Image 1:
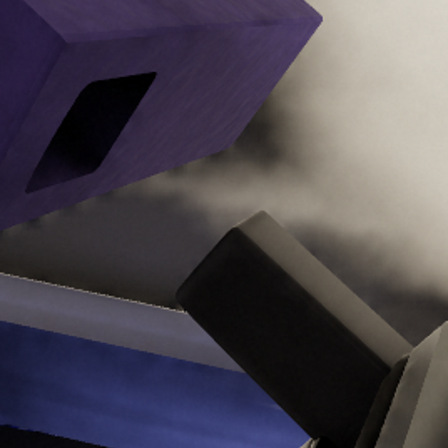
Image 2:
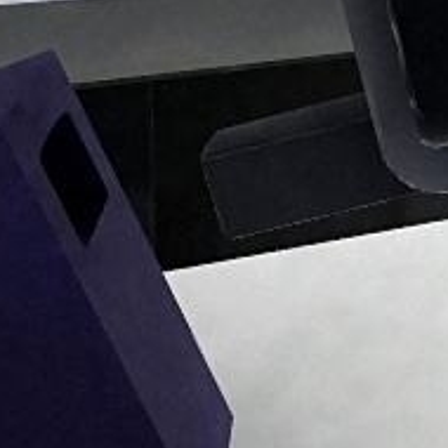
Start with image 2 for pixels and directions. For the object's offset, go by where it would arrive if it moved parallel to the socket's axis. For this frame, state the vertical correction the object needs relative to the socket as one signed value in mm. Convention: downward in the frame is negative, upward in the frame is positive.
+5.3 mm
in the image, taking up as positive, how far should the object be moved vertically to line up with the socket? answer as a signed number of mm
+5.3 mm
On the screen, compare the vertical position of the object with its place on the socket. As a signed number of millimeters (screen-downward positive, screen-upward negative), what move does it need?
-5.3 mm
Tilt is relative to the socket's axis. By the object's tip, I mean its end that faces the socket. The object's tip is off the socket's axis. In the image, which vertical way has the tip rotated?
Up
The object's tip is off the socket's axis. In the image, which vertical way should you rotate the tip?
Down
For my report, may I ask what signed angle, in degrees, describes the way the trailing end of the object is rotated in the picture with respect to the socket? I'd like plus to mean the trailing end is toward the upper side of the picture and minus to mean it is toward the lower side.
-5°
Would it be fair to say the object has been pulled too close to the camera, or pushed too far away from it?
pulled
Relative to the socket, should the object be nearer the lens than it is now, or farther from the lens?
Farther
